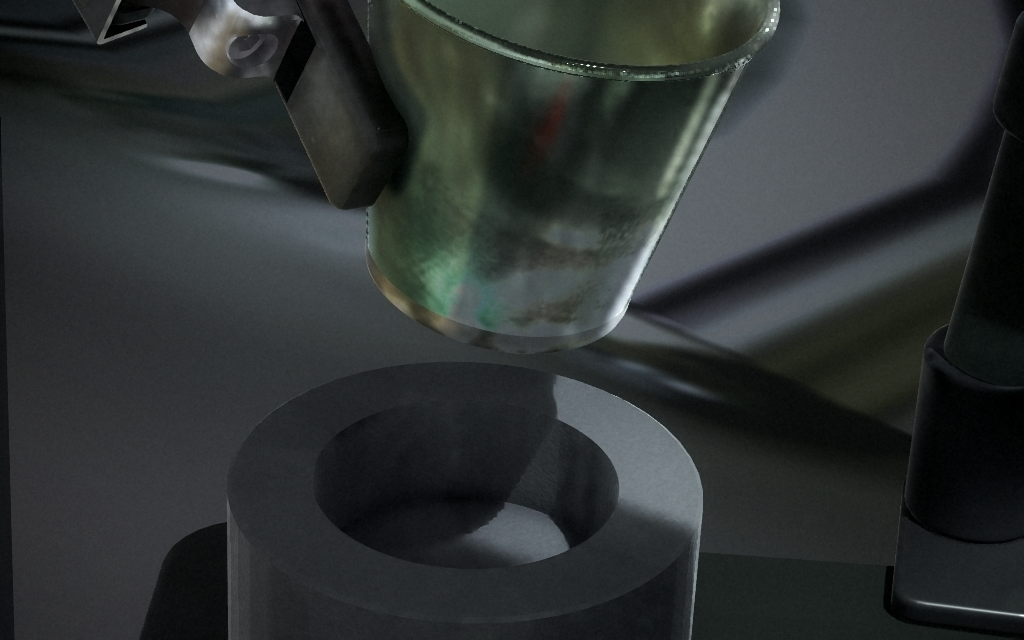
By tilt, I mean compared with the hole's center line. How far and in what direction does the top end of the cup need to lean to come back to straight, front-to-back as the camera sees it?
4.7° away from the camera

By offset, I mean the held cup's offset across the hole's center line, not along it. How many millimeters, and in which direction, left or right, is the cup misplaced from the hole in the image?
4 mm, right

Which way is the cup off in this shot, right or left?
It's off to the right.

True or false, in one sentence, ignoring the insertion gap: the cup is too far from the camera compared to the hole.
True, it is too far from the camera.

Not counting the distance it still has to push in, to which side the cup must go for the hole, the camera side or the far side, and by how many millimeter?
To the camera side, 14 mm.

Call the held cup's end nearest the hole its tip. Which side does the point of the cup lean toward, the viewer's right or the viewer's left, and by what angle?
The viewer's left, 9.4°

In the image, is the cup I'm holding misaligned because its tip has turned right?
No
